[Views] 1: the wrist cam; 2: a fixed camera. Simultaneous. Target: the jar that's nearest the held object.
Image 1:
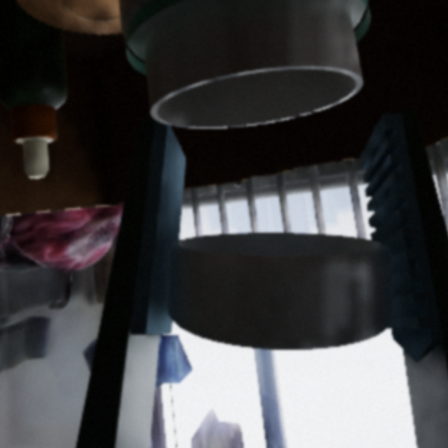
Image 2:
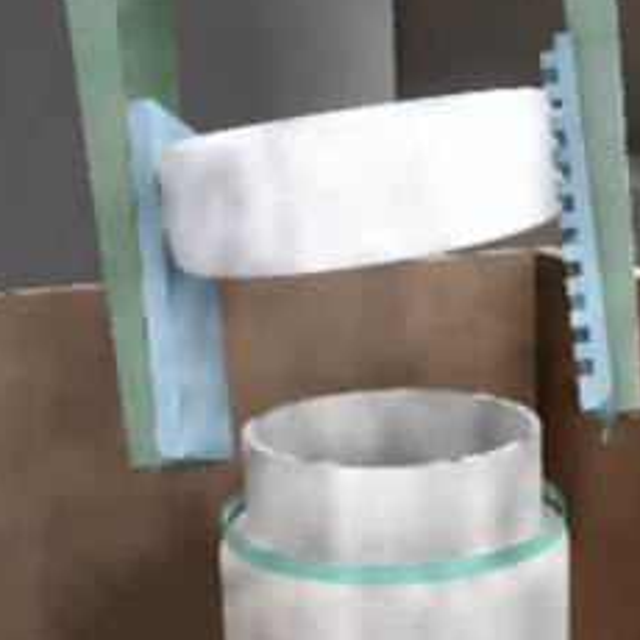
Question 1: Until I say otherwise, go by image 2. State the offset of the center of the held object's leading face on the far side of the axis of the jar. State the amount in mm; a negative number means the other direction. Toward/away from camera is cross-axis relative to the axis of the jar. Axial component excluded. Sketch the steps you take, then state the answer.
Image 2: leading end at (373, 237), jar at (392, 424)
Image 1: leading end at (276, 241), jar at (256, 104)
Let g be the gap along the axis, d the offset away from image 2's camera, and s the offset to the right in image 2
s ≈ -1.9 mm
In image 2 it looks 24.1 mm out along the axis: 0.96 g + 0.26 d = 24.1
In image 1 it looks 32.6 mm out along the axis: 0.97 g - 0.24 d - 0.03 s = 32.6
Solving: g = 29.5 mm, d = -16.3 mm
Answer: -16.3
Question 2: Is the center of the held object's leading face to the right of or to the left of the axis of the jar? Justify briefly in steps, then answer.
Leading end at (373, 237), jar at (392, 424)
Gap along the axis ≈ 29.5 mm
Pushed straight on, it lands at (379, 457)
Its miss has a component of 13.4 px to the left
Scale that way ≈ 7.2 px/mm
Offset = 13.4 / 7.2 = 1.9 mm
Answer: Left
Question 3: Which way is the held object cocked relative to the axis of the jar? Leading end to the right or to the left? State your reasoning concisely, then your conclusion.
Leading end at (373, 237)
10 mm back along its center line: (360, 160)
If it were straight, that would be at (371, 159)
The difference has a component of 10.2 px to the left
At about 7.86 px/mm, that's 10.2 / 7.86 = 1.3 mm
Its back end leans asin(1.3 / 10) = 7° that way, so its leading end points to the right
Answer: Right
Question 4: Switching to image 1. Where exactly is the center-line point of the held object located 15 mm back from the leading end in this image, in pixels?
(277, 307)
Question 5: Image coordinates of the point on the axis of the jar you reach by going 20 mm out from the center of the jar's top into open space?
(269, 201)
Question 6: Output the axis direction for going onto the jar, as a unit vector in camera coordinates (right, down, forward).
[-0.13, -0.98, 0.15]
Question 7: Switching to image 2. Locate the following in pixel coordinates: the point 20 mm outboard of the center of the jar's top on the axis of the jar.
(388, 288)
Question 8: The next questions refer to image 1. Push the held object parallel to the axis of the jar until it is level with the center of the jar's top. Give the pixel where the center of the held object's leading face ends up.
(259, 120)
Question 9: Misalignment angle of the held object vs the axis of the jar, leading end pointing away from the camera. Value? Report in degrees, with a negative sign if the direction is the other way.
0
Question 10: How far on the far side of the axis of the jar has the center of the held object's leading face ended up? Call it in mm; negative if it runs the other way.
16.5
